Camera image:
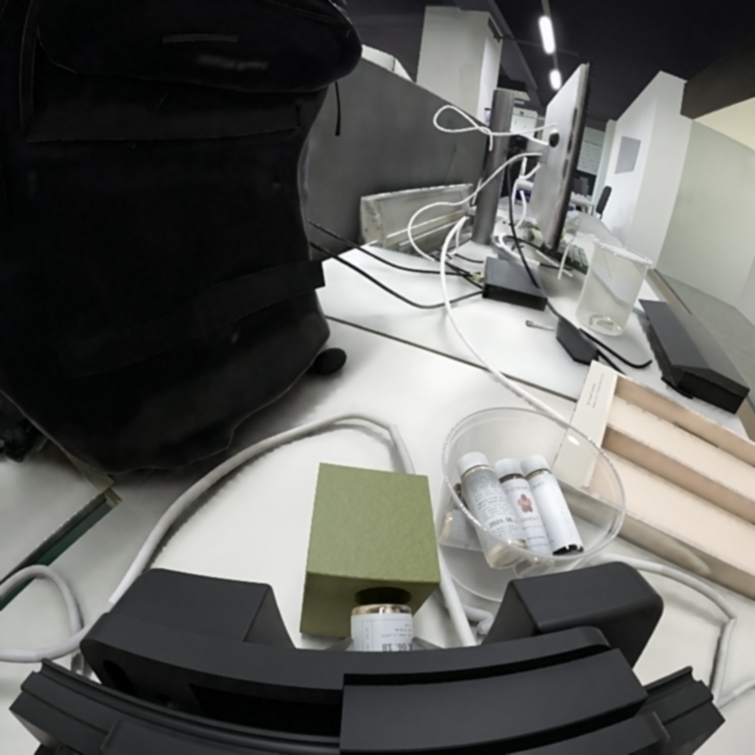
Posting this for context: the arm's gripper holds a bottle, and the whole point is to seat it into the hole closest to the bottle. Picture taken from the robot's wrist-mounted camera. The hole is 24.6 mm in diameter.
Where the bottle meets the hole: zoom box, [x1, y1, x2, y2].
[320, 550, 440, 670]
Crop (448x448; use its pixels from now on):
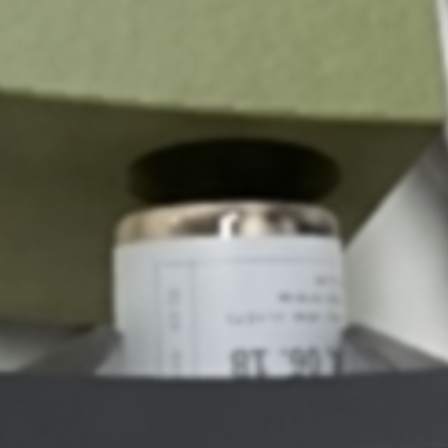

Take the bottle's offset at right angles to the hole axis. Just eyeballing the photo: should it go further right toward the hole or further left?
It should go further right.

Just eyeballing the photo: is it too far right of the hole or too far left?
It's too far left.

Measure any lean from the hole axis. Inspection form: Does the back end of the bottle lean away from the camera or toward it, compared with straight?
The back end leans 13° away from the camera.

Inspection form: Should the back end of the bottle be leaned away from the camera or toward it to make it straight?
The back end should be leaned 13° toward the camera.

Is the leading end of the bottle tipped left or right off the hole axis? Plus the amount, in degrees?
Left, 1 degree

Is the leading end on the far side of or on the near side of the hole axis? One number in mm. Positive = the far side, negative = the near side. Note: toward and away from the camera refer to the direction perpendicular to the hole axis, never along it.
-4

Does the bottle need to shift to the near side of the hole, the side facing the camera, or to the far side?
far
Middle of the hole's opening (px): [232, 180]
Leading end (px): [226, 215]
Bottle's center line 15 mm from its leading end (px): [231, 346]
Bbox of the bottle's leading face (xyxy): [117, 200, 334, 229]
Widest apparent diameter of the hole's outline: 221 px
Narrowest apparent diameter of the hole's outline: 80 px
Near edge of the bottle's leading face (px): [226, 200]
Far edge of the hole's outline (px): [232, 218]
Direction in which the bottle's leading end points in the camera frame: [-0.03, -0.74, 0.67]
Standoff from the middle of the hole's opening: 6 mm
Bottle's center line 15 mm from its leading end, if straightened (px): [228, 341]
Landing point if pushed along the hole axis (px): [225, 169]
